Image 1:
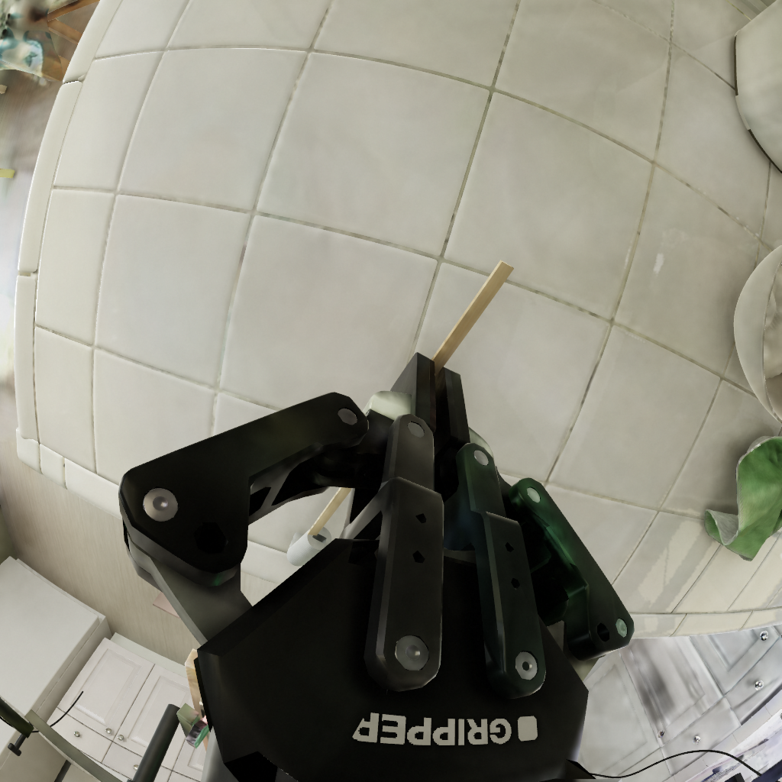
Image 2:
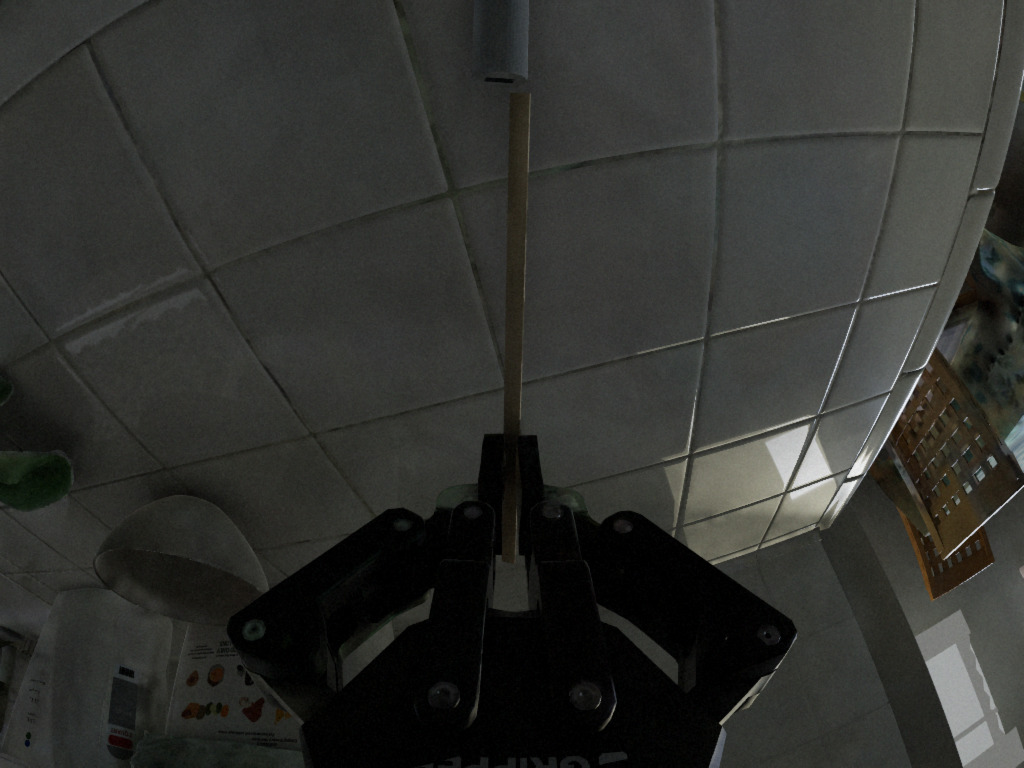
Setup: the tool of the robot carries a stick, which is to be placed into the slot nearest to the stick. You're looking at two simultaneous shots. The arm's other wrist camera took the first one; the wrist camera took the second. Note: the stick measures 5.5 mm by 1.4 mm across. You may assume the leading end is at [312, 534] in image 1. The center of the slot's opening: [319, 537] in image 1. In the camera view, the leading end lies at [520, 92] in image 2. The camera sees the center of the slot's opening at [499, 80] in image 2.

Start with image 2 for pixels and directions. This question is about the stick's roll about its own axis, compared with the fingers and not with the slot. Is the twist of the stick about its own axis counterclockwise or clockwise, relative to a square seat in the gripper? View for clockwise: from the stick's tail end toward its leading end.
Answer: counterclockwise

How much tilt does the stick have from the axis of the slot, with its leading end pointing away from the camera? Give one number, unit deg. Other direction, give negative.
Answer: -12

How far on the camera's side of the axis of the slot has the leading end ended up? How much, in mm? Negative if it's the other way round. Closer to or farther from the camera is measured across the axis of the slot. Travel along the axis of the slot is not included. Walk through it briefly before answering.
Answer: Image 2: leading end at [520, 92], slot at [499, 80]
Image 1: leading end at [312, 534], slot at [319, 537]
Let g be the gap along the axis, d the offset away from image 2's camera, and s the offset to the right in image 2
s ≈ 5.6 mm
In image 2 it looks 3.4 mm out along the axis: 0.95 g + 0.3 d - 0.01 s = 3.4
In image 1 it looks -1.9 mm out along the axis: 0.4 g + 0.77 d - 0.5 s = -1.9
Solving: g = 3.9 mm, d = -0.9 mm
Answer: 0.9

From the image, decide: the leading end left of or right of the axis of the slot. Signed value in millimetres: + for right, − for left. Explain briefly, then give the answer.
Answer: Leading end at [520, 92], slot at [499, 80]
Gap along the axis ≈ 3.8 mm
Pushed straight in, it lands at [520, 79]
Its miss has a component of 21.1 px right
Scale that way ≈ 3.75 px/mm
Offset = 21.1 / 3.75 = 5.6 mm
Answer: 5.6

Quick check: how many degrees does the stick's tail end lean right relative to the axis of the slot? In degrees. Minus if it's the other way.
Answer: 0

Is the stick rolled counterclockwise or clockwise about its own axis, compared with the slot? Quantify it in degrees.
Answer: counterclockwise, 25 degrees
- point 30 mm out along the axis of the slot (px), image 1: [337, 522]
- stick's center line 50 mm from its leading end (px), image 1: [347, 486]
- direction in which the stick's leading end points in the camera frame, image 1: [-0.47, 0.70, 0.53]
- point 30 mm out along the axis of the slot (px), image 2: [496, 186]
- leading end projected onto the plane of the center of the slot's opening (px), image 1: [310, 535]

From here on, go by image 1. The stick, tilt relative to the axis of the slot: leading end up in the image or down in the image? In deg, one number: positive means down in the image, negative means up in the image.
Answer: 12

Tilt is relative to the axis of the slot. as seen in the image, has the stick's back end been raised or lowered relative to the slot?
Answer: it's been raised.
